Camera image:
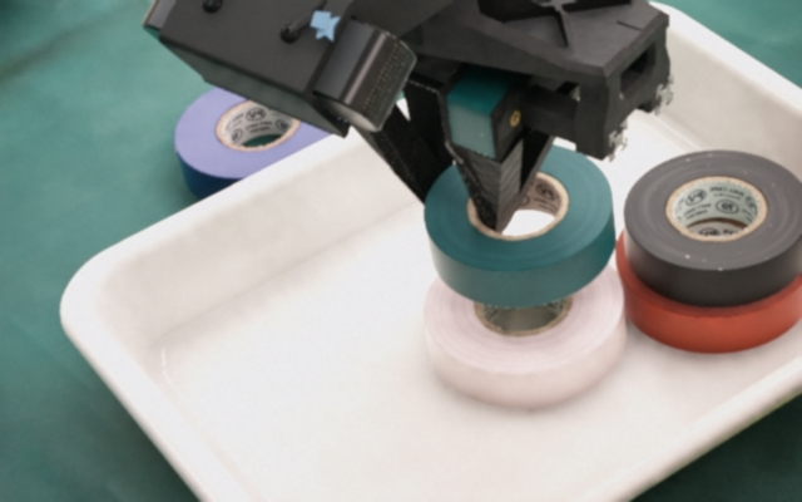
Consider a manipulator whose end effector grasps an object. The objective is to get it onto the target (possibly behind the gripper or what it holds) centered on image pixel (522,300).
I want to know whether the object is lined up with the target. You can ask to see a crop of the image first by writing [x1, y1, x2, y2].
[320, 110, 700, 490]
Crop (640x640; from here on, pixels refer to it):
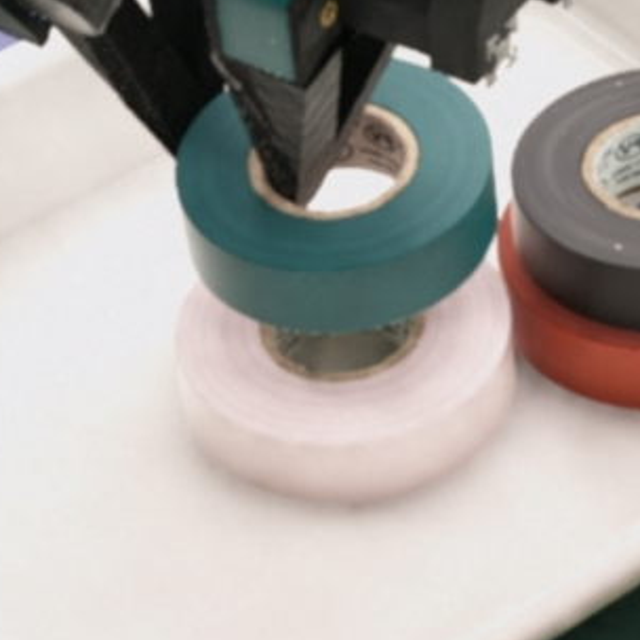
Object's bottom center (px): (341, 220)
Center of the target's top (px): (341, 321)
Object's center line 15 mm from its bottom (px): (334, 171)
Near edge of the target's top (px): (354, 442)
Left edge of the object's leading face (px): (185, 240)
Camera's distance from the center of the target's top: 70.6 cm
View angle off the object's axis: 46.4°
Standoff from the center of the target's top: 20.4 mm
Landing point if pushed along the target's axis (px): (348, 288)
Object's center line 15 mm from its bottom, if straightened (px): (335, 169)
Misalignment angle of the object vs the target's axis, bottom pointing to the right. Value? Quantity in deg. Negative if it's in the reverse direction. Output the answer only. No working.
1.1
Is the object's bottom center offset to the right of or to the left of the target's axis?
Right
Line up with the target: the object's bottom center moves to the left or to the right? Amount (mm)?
Left, 2.5 mm
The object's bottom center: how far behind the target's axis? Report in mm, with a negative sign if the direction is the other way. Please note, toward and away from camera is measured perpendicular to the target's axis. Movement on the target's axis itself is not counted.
10.7
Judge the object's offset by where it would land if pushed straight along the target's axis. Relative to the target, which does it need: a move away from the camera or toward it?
toward
